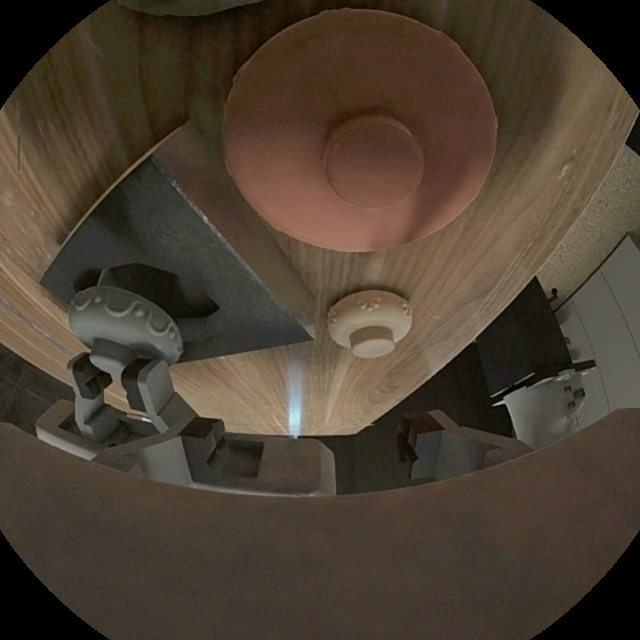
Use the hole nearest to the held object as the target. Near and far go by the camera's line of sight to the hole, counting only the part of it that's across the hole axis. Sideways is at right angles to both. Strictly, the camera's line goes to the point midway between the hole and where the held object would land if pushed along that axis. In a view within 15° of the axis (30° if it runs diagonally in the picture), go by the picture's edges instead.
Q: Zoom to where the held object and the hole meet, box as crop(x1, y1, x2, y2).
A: crop(30, 160, 290, 420)
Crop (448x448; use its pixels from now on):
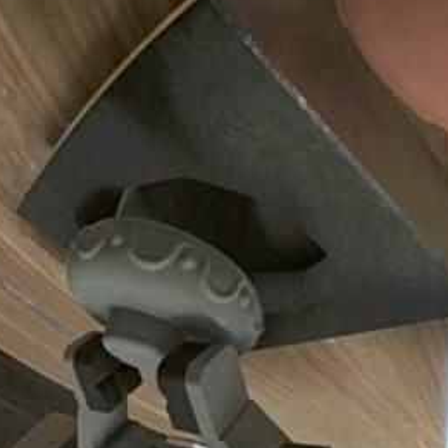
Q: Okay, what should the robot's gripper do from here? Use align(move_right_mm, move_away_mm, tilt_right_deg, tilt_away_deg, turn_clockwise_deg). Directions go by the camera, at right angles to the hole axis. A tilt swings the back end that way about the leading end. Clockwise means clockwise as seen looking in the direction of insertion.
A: align(12.2, -11.8, 1, 0, 0)
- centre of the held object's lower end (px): x=171, y=272
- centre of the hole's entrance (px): x=219, y=259
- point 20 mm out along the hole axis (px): x=199, y=326
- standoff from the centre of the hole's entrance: 3.7 mm
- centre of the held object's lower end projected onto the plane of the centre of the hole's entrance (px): x=175, y=261
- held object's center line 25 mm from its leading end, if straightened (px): x=145, y=354
